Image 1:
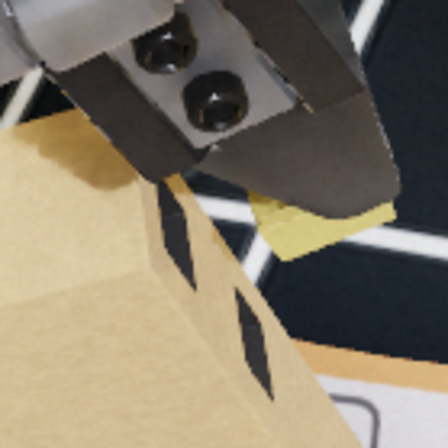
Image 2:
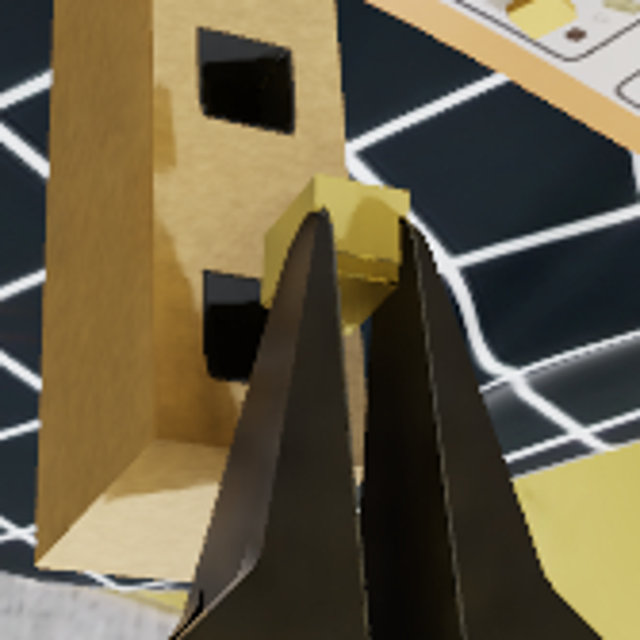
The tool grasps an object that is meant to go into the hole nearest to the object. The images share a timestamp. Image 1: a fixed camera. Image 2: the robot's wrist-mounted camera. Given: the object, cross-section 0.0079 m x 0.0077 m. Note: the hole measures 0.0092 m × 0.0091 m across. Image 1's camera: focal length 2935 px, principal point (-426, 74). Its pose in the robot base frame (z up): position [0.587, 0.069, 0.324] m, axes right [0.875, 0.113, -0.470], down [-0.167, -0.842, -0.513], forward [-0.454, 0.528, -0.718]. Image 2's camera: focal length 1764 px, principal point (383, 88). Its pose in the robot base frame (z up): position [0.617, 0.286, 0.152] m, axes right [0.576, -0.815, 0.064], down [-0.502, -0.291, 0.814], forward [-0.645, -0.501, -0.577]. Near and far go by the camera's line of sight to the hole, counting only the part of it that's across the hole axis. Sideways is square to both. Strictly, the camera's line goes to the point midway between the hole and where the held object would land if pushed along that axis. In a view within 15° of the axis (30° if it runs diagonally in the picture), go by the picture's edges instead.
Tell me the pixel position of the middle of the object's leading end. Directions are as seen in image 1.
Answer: (259, 211)
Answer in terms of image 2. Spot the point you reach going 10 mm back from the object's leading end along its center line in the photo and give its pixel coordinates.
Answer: (354, 236)
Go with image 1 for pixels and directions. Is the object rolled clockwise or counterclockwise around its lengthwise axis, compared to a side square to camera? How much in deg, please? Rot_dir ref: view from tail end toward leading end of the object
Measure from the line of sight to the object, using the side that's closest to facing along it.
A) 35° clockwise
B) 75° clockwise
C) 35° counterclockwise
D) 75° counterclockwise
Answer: A
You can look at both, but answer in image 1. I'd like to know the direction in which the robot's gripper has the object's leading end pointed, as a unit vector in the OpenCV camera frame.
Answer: [-0.83, 0.39, 0.40]
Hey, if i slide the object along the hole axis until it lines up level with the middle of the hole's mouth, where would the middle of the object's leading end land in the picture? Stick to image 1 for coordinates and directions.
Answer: (175, 234)
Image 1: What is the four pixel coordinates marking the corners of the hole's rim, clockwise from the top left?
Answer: (154, 168), (184, 212), (195, 290), (165, 247)
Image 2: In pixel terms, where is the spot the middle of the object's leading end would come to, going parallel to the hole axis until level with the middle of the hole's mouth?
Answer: (263, 333)
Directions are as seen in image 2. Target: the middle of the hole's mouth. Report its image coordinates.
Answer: (257, 331)
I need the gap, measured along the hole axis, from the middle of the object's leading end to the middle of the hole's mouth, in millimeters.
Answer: 8.5
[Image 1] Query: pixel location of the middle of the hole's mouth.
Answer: (175, 229)
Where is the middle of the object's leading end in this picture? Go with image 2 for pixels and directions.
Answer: (307, 287)
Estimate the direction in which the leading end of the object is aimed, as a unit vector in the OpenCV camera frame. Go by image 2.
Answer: [-0.40, 0.47, 0.79]
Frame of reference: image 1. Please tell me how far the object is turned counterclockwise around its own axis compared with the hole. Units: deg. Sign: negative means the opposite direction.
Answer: -2
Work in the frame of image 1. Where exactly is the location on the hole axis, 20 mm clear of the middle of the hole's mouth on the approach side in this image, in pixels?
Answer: (376, 176)
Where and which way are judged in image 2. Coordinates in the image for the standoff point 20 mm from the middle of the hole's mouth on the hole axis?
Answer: (366, 215)
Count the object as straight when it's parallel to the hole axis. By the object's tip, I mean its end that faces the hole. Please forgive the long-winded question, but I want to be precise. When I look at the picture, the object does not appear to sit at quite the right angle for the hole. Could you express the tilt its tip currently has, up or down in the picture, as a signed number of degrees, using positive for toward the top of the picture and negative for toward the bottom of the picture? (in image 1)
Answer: -7°
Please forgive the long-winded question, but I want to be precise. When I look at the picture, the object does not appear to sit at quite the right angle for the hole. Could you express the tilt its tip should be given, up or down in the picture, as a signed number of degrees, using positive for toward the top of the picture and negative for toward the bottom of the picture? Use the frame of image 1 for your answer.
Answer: +7°
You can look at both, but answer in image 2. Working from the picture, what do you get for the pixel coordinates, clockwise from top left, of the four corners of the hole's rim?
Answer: (206, 273), (302, 291), (308, 389), (209, 373)
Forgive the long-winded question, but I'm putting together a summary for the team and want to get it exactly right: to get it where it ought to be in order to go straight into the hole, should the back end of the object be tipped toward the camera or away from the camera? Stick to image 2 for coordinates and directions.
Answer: Away
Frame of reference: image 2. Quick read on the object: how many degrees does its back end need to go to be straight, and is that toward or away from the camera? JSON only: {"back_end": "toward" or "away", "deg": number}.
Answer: {"back_end": "away", "deg": 7}
